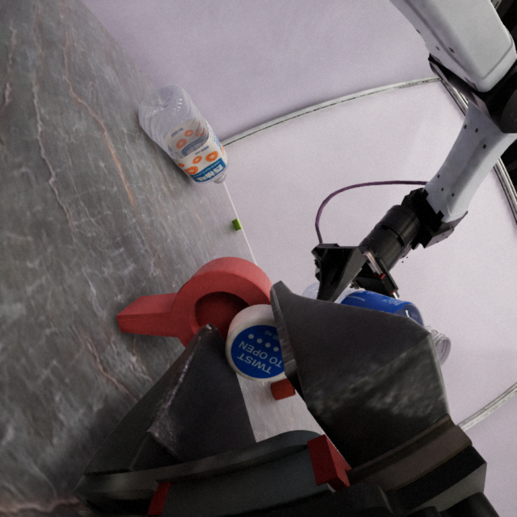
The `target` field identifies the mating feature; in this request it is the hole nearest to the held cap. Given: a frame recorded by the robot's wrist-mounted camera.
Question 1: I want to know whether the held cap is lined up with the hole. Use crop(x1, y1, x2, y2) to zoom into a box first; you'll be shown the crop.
crop(130, 210, 350, 430)
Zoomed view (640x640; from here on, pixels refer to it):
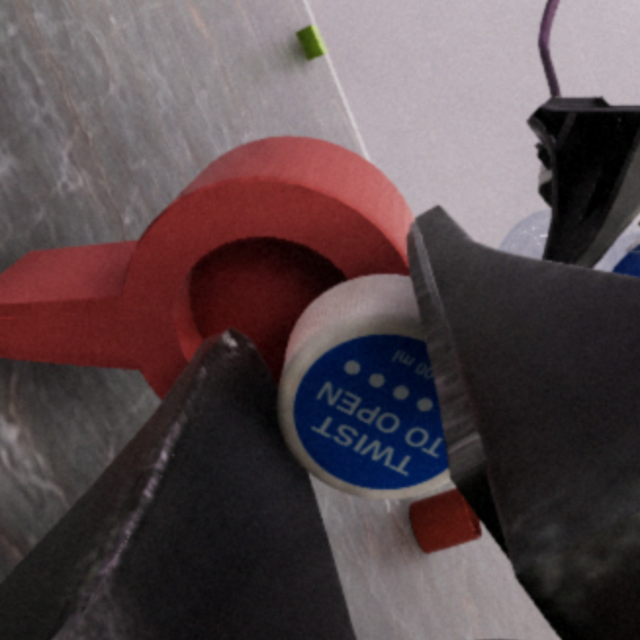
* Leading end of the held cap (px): (385, 366)
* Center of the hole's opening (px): (268, 328)
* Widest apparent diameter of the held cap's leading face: 198 px
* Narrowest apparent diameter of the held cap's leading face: 175 px
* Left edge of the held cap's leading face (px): (287, 347)
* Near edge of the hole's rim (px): (284, 239)
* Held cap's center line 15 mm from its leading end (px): (384, 414)
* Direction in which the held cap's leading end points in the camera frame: [0.02, -0.16, 0.99]
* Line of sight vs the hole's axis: 28°

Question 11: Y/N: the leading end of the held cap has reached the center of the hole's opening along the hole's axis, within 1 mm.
No
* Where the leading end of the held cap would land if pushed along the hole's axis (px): (386, 348)
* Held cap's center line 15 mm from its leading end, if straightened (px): (382, 418)
